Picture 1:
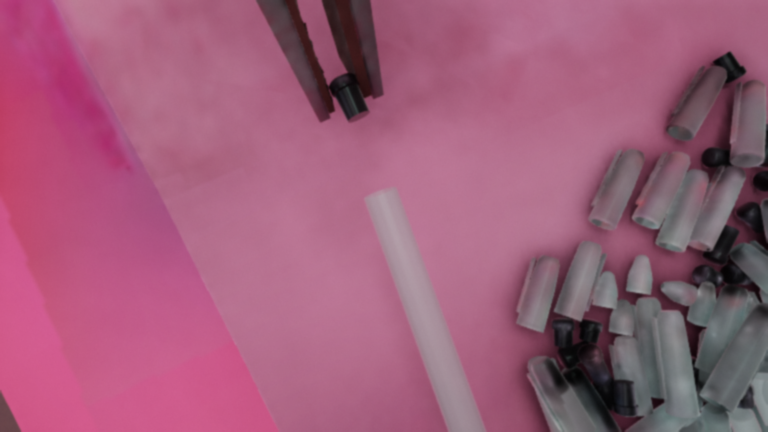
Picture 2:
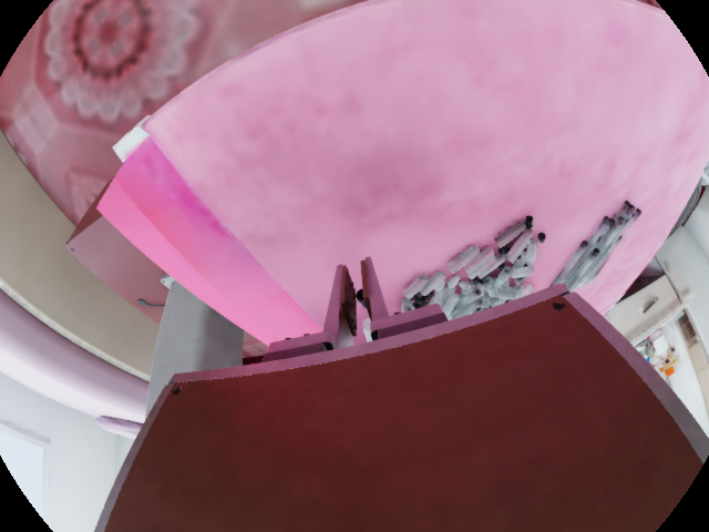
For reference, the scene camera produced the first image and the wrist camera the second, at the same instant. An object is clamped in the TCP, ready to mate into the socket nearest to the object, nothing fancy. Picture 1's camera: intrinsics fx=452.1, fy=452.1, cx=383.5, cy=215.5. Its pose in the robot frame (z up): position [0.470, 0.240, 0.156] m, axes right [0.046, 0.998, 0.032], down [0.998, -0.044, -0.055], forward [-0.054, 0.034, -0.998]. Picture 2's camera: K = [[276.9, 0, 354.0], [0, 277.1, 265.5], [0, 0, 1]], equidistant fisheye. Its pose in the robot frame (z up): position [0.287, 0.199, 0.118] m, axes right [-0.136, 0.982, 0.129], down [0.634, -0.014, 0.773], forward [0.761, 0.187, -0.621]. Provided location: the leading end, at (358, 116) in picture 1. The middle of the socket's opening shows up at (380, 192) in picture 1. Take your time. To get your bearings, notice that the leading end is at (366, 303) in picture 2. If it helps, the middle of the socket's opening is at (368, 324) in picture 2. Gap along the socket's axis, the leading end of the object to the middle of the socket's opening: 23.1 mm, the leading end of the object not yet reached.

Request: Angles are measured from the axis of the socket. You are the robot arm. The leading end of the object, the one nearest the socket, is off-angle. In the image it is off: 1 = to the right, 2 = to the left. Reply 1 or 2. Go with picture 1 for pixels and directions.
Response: 1
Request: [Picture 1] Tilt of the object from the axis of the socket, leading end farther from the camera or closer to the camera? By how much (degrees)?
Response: Farther, 3°
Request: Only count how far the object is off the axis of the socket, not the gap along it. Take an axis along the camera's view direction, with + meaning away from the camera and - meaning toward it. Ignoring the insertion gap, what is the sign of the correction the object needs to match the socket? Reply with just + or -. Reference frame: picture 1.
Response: -
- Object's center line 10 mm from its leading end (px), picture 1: (343, 85)
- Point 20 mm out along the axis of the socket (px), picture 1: (355, 126)
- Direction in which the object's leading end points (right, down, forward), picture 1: [0.43, 0.90, -0.02]
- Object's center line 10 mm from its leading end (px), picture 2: (363, 295)
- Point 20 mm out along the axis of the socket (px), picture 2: (365, 309)
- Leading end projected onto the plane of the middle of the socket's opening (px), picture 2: (371, 319)
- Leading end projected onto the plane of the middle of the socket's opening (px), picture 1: (386, 191)
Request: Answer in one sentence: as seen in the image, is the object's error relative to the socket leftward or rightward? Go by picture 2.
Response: Its error is rightward.
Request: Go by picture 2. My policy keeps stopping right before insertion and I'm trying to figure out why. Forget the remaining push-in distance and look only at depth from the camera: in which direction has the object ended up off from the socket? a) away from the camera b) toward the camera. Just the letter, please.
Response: a
